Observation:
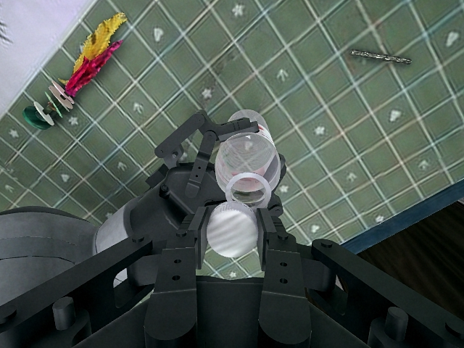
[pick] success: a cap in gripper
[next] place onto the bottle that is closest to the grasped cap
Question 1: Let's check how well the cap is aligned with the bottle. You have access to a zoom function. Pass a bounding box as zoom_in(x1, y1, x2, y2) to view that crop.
zoom_in(170, 130, 290, 250)
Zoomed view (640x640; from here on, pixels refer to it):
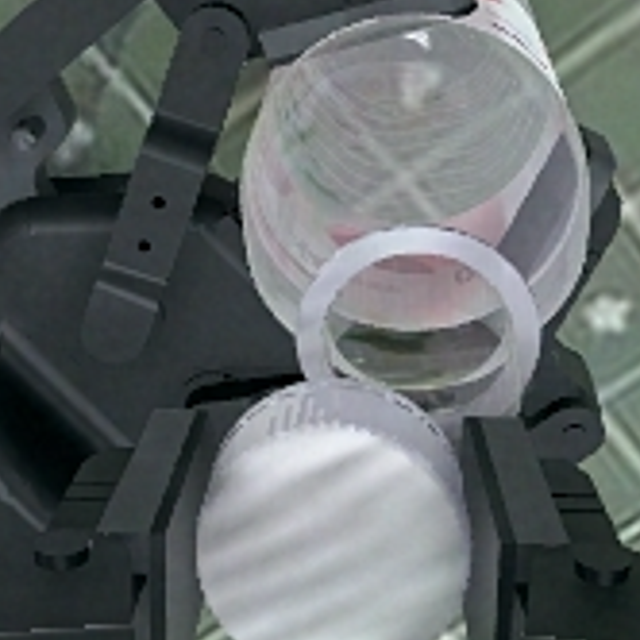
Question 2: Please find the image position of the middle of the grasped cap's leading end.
(336, 499)
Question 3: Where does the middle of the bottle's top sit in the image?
(417, 340)
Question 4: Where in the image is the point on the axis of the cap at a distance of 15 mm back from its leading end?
(333, 553)
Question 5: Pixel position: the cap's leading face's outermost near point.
(337, 377)
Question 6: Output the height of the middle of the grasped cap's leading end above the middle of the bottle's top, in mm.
23 mm
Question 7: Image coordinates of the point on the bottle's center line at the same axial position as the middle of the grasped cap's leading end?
(420, 429)
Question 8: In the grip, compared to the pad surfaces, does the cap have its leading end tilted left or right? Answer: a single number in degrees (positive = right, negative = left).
0
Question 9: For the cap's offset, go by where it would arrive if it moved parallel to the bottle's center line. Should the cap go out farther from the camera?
No
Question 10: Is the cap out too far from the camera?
Yes
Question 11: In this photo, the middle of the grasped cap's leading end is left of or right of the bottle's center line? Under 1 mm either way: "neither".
Left
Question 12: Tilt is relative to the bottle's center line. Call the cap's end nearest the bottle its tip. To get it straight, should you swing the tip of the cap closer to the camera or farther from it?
closer
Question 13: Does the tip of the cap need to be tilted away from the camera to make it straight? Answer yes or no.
no
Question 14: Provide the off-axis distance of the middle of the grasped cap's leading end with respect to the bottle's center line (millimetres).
14 mm
